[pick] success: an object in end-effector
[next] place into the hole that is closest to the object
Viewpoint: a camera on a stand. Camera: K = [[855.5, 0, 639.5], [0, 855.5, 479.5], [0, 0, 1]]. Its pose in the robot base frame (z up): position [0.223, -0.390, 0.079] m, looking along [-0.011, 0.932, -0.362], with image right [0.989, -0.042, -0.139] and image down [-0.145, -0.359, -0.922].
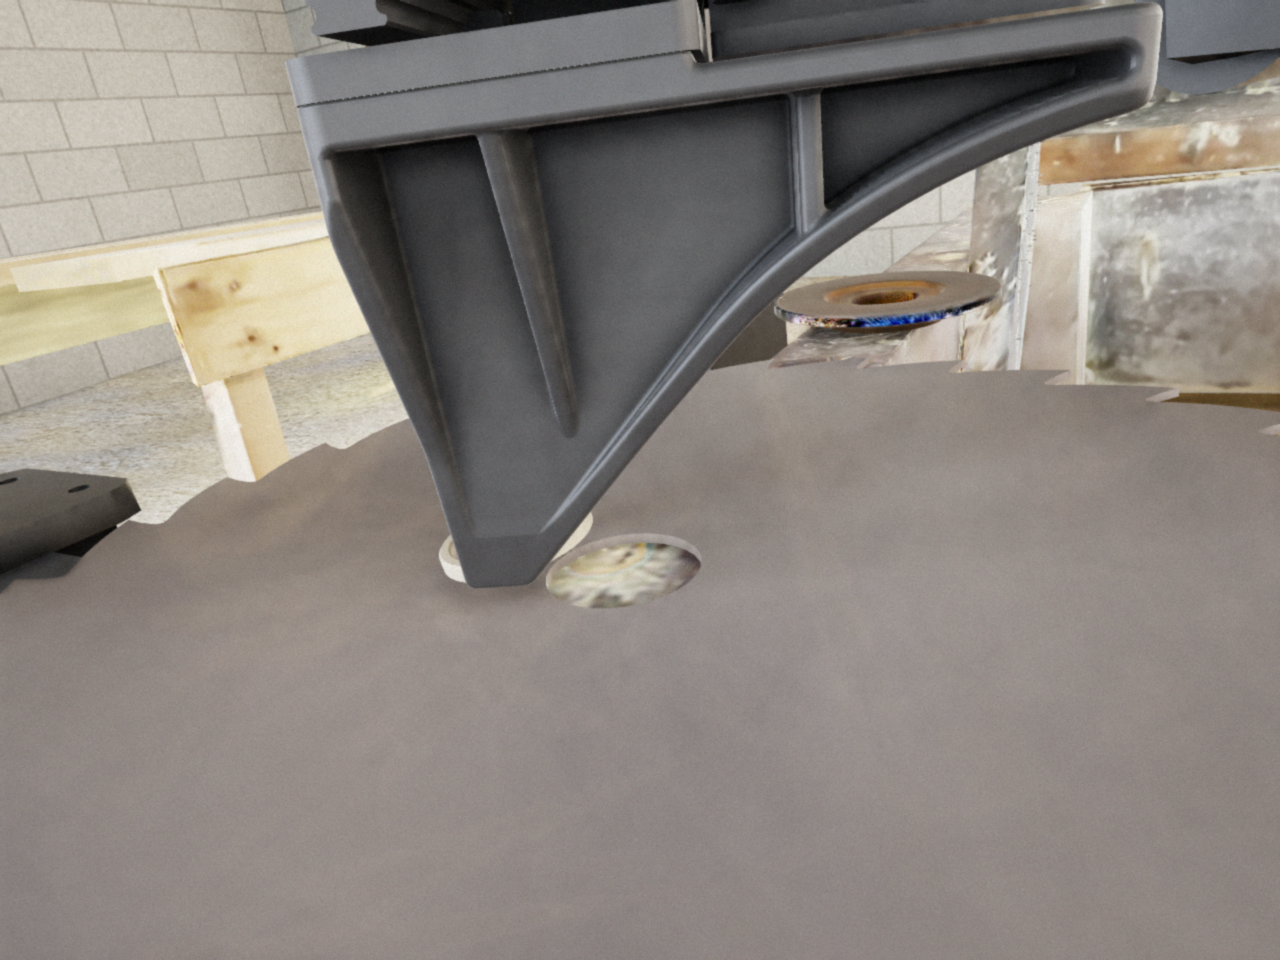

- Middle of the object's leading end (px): [519, 541]
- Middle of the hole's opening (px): [623, 568]
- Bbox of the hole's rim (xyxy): [546, 533, 701, 608]
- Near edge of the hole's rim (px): [635, 605]
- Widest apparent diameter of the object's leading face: 157 px
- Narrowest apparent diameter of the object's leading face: 58 px
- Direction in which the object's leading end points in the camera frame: [0.28, 0.89, 0.35]
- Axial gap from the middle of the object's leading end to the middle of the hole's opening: 7.1 mm
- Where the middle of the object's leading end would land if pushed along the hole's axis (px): [525, 573]

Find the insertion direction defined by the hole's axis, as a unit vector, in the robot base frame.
[0.00, 0.00, -1.00]

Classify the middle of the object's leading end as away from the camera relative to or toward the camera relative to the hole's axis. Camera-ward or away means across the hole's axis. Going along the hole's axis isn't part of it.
Away

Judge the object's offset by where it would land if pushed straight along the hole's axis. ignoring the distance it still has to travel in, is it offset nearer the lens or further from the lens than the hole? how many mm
further from the lens, 5.8 mm

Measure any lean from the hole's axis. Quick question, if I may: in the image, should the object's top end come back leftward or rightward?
It should come back 8° rightward.

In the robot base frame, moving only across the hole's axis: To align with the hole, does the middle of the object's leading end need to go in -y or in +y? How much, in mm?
-y, 3.6 mm

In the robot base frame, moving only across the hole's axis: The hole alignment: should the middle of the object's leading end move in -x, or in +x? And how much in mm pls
+x, 19.5 mm

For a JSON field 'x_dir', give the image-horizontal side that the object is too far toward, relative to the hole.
left

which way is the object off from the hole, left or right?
left
